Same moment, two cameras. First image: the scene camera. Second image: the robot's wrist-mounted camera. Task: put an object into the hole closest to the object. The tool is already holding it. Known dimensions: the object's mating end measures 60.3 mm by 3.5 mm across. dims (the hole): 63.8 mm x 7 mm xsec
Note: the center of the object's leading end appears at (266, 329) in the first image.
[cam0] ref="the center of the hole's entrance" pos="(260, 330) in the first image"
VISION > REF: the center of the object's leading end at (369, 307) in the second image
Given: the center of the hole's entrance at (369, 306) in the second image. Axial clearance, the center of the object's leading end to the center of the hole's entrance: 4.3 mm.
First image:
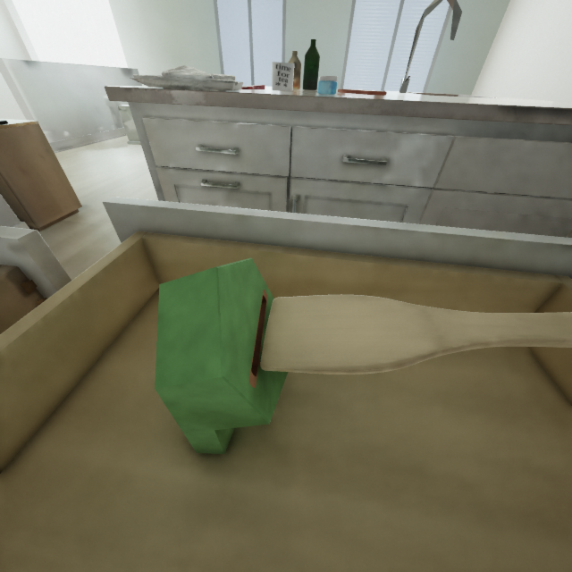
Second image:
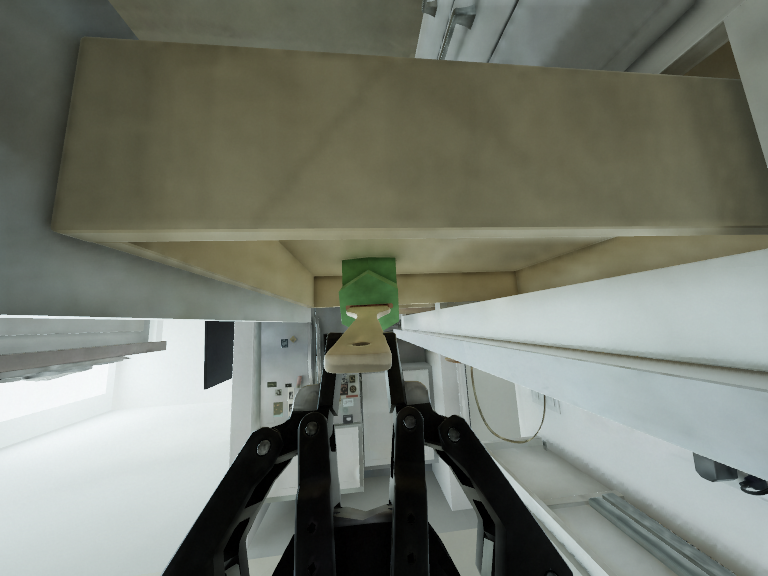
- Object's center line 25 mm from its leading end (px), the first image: (304, 329)
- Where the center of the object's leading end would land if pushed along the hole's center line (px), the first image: (260, 330)
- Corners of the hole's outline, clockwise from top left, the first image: (263, 294), (266, 300), (256, 378), (250, 371)
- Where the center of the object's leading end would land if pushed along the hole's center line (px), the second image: (369, 306)
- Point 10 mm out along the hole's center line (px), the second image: (368, 308)

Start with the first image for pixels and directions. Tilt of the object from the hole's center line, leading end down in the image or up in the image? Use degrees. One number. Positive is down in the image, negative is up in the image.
-12

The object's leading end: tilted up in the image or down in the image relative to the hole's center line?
Up
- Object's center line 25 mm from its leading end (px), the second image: (368, 308)

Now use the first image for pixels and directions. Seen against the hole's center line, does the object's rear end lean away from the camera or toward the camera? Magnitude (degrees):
8 degrees away
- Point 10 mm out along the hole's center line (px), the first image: (274, 327)
